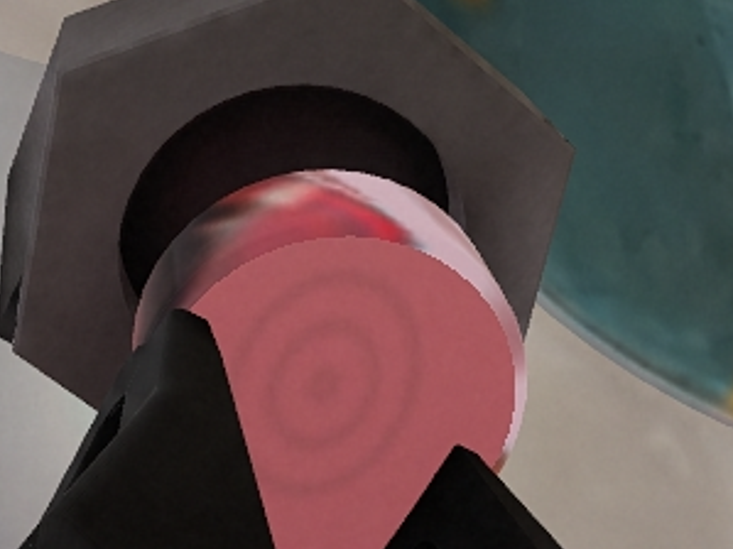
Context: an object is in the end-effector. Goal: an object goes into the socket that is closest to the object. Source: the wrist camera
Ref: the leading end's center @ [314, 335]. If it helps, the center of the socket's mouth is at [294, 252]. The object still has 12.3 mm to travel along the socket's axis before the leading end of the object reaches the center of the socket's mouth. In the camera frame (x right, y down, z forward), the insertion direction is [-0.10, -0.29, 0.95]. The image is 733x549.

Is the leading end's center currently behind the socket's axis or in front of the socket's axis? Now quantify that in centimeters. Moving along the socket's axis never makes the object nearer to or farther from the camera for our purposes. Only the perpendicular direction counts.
0.6 cm behind
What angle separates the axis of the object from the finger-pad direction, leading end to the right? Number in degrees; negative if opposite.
0
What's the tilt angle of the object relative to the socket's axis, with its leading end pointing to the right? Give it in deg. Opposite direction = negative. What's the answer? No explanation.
0
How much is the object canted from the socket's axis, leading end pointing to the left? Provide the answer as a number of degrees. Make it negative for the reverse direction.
0
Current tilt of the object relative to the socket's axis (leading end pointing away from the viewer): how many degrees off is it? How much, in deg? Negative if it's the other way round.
0
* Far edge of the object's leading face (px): [360, 483]
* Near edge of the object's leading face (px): [265, 174]
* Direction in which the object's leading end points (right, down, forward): [-0.10, -0.29, 0.95]
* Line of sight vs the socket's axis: 25°
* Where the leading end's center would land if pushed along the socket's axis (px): [302, 294]
